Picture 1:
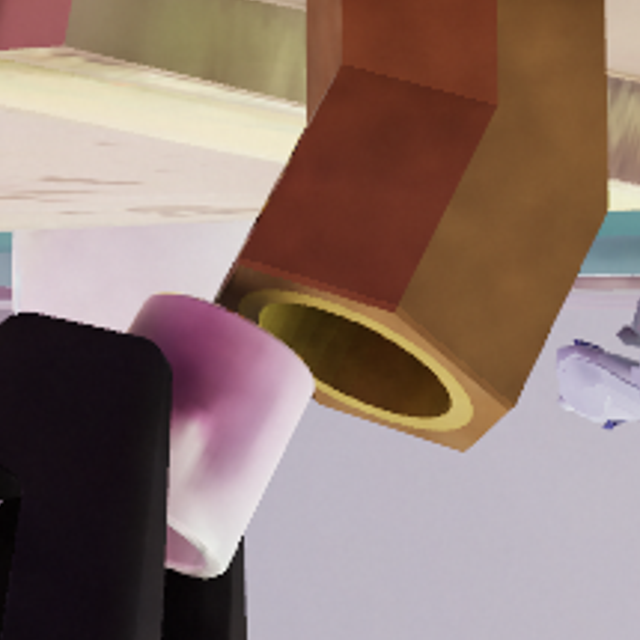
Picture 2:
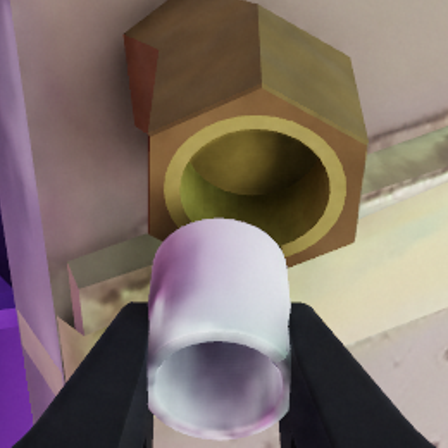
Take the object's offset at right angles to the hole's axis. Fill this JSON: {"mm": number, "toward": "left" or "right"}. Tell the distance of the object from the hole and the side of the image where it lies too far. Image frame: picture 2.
{"mm": 4.2, "toward": "left"}
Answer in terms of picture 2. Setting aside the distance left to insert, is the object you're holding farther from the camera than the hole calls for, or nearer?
Farther
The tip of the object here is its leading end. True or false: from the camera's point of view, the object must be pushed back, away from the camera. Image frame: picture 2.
False
